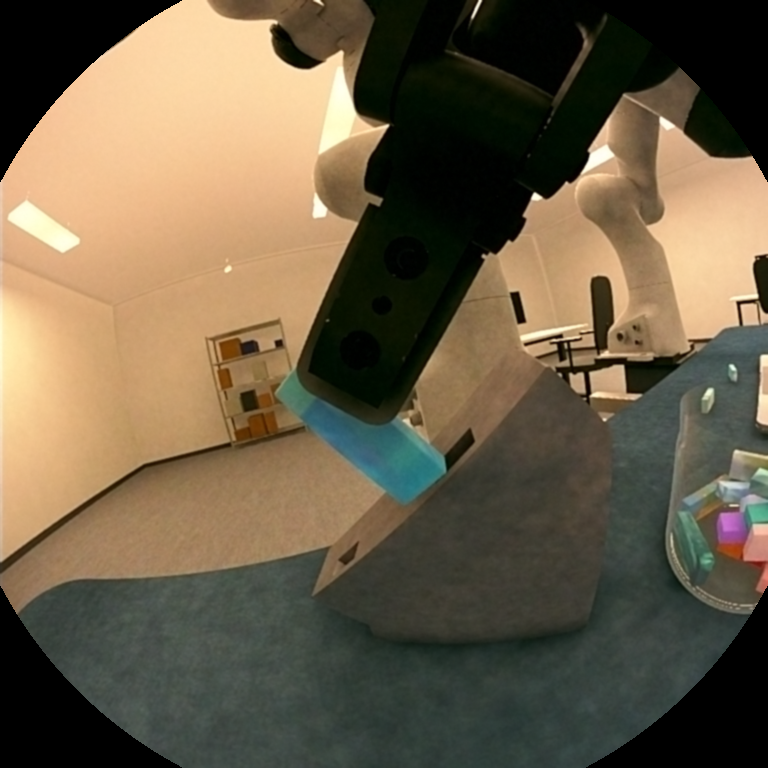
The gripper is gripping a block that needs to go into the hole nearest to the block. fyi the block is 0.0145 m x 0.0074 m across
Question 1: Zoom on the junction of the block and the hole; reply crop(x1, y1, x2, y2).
crop(230, 300, 500, 570)
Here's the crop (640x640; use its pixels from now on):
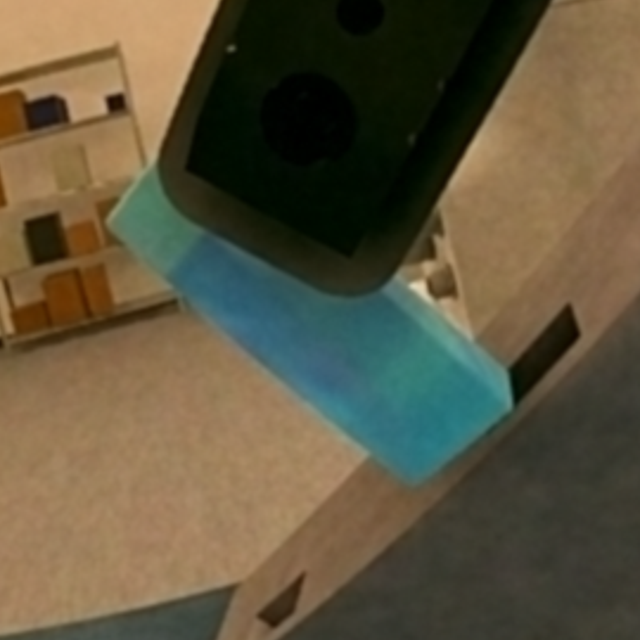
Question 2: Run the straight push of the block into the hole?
No. Tilt the block's tail end 6.7 degrees toward the bottom of the picture and 3.1 degrees away from the viewer, pivoting on its leading end. Shift the block 9.9 mm toward the top of the picture and 4.6 mm away from the viewer. Then push it straight in.
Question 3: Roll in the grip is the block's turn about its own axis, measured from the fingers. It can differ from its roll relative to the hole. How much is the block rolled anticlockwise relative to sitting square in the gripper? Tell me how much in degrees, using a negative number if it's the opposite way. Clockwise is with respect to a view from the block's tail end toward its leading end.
4.0
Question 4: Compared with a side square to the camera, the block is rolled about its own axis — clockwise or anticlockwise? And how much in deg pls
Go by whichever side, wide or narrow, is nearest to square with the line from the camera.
clockwise, 25.1 degrees
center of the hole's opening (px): (529, 368)
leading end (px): (462, 431)
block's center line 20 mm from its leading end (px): (321, 312)
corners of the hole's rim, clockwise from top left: (569, 300), (581, 336), (485, 437), (483, 394)
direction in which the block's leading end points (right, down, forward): [0.74, 0.67, 0.10]
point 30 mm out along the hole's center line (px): (312, 218)
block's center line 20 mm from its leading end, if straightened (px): (306, 329)
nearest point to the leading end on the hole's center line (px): (501, 349)
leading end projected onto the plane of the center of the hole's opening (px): (492, 450)
